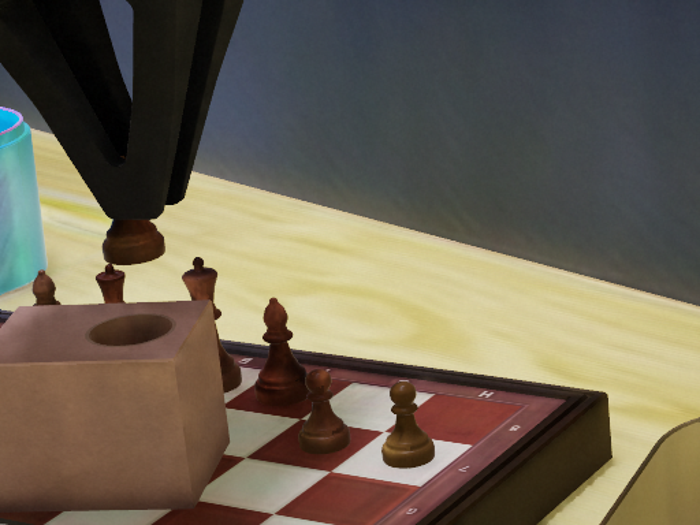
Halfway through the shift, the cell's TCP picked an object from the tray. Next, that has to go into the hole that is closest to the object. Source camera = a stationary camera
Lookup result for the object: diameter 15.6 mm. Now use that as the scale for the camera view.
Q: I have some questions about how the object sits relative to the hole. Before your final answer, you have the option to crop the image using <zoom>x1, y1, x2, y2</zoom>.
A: <zoom>50, 230, 220, 400</zoom>
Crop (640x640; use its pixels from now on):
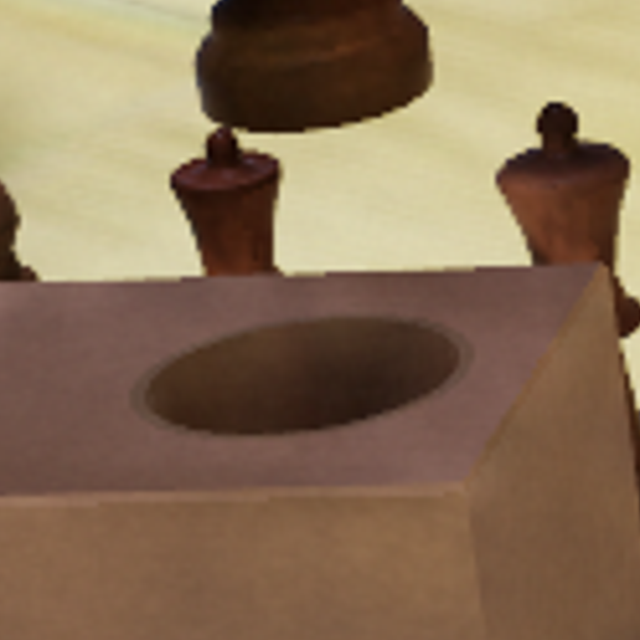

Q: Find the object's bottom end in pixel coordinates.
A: [318, 97]

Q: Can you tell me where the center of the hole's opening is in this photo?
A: [302, 375]

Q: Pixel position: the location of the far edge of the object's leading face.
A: [313, 62]

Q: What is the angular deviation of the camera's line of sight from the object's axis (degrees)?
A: 73

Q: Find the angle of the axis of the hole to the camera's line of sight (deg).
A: 70

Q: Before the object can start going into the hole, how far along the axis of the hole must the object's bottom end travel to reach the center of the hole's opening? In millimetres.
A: 15.4 mm

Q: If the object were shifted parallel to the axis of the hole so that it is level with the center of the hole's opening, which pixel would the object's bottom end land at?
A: [348, 313]

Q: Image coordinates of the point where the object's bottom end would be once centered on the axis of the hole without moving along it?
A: [271, 156]

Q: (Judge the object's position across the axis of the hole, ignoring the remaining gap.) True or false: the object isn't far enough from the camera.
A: False

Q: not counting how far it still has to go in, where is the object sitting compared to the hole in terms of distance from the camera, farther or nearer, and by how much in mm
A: farther, 10.7 mm

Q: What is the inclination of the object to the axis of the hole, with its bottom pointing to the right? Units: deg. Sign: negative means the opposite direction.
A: 0

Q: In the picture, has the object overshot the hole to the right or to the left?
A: It has overshot to the right.

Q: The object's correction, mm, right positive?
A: -3.5 mm
